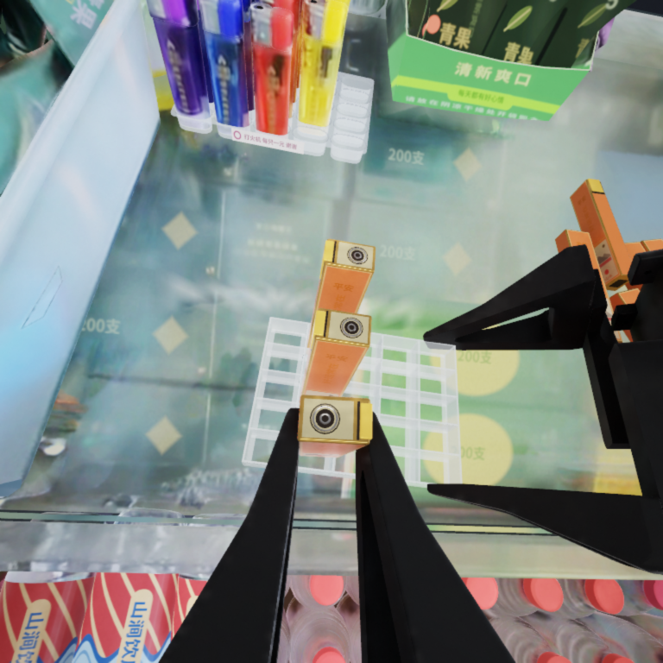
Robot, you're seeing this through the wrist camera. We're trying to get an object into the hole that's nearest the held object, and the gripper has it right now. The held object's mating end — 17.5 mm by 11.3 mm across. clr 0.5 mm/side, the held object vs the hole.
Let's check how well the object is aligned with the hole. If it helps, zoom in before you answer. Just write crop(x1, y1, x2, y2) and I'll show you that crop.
crop(260, 380, 380, 500)
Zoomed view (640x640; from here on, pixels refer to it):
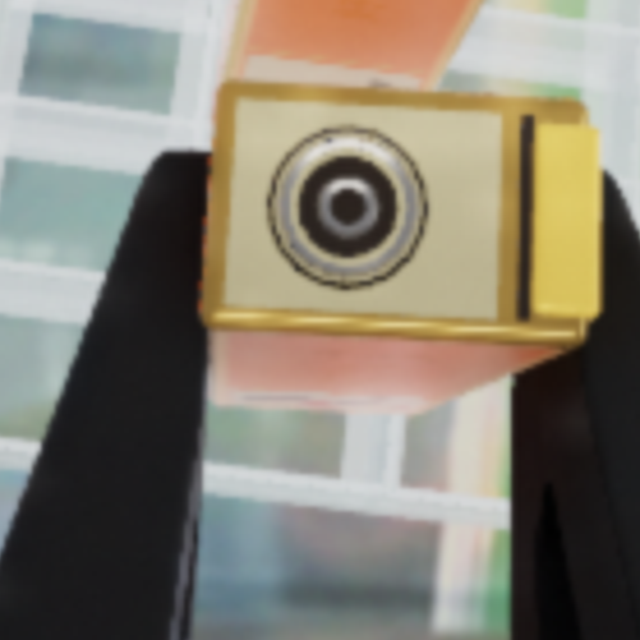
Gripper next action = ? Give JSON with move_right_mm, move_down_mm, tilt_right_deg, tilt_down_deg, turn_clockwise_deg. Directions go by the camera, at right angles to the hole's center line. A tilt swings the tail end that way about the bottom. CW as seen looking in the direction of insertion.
{"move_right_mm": -2.9, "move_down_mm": 3.7, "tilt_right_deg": 4, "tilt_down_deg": -5, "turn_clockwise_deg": 4}
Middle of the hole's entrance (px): [281, 387]
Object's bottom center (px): [319, 339]
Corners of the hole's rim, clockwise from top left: [180, 292], [399, 320], [384, 484], [157, 456]
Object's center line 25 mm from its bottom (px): [335, 313]
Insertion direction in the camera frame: [-0.14, 0.43, 0.89]
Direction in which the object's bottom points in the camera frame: [-0.07, 0.35, 0.94]
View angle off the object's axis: 5°
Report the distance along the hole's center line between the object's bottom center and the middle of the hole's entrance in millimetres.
Hard to tell from nearly end-on: probably 0 to 7 mm. A look from the side would settle it.
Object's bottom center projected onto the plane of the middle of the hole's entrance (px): [317, 342]
